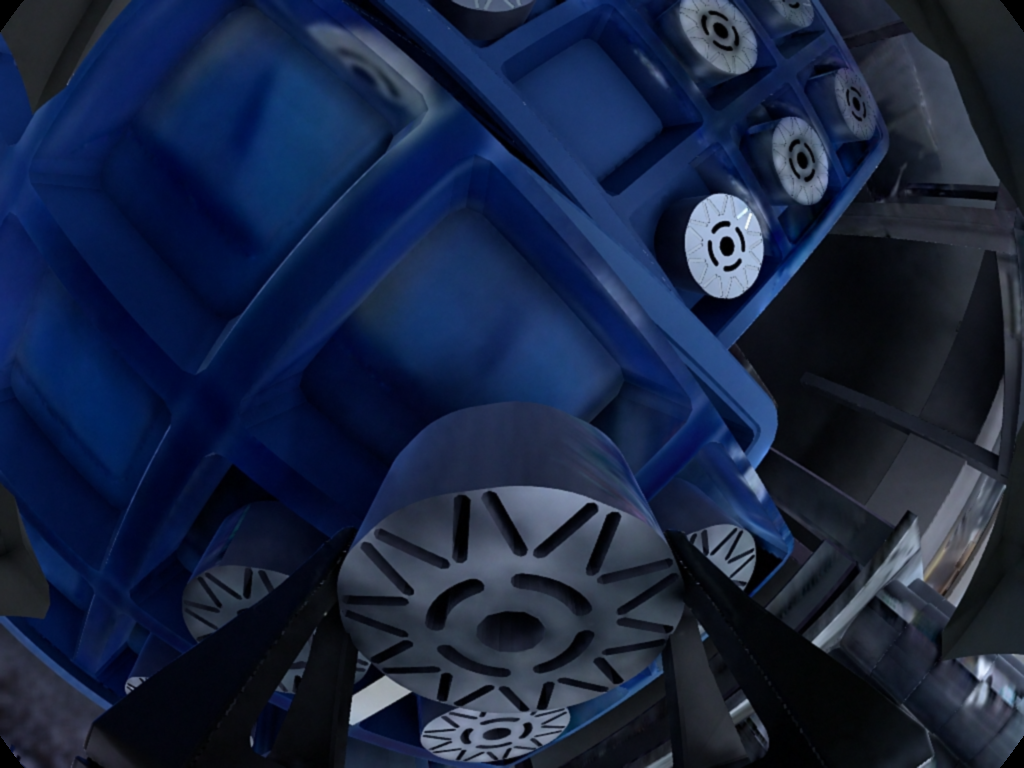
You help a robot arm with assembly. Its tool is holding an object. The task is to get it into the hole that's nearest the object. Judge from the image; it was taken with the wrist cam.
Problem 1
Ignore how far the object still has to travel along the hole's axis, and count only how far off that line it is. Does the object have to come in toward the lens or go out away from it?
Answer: in
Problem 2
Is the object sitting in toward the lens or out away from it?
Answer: out
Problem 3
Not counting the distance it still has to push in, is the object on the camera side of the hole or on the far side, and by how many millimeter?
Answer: On the far side, 29.5 mm.
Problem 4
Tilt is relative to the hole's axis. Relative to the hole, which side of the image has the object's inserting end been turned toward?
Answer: Right
